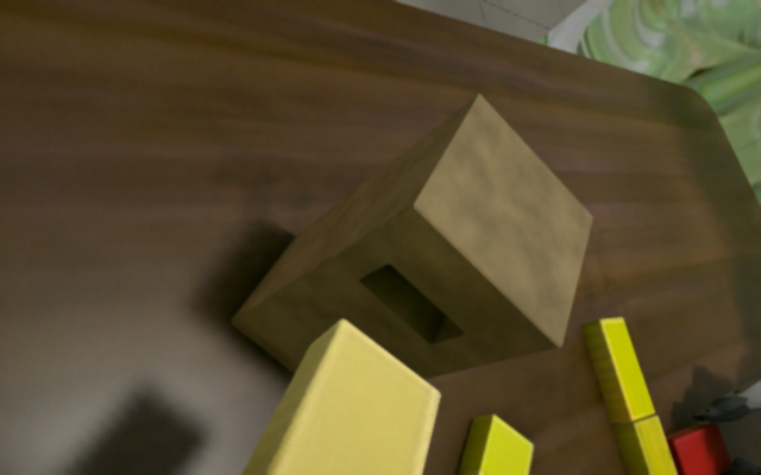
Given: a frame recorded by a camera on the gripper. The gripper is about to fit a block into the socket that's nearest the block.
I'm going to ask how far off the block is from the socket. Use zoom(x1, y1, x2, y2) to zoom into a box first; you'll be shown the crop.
zoom(200, 45, 630, 475)
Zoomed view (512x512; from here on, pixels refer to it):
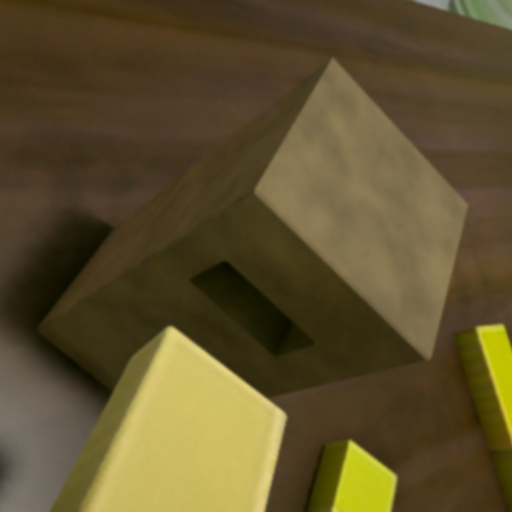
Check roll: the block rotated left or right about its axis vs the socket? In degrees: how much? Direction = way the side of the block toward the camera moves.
left, 5°
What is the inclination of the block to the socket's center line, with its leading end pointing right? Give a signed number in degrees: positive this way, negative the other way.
-5
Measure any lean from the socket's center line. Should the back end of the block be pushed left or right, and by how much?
Left, 5°
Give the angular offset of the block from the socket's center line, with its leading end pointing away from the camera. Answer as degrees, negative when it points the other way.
12
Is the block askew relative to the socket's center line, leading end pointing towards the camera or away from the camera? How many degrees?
away, 12°
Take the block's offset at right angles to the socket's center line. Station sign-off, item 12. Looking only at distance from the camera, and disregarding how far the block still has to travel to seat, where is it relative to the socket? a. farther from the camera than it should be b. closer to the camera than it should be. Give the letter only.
b
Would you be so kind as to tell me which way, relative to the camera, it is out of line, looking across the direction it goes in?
Toward the camera
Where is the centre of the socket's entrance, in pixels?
(251, 311)
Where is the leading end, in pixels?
(209, 384)
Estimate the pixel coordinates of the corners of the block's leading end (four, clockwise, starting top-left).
(131, 355), (170, 321), (290, 413), (243, 439)
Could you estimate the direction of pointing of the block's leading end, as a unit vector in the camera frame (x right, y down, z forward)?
[0.28, -0.56, 0.78]
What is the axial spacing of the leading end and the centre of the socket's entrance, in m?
0.0278 m
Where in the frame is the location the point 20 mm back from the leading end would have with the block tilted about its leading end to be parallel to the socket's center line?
(162, 477)
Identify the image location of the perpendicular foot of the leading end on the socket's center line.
(202, 410)
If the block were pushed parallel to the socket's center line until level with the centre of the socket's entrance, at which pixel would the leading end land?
(261, 282)
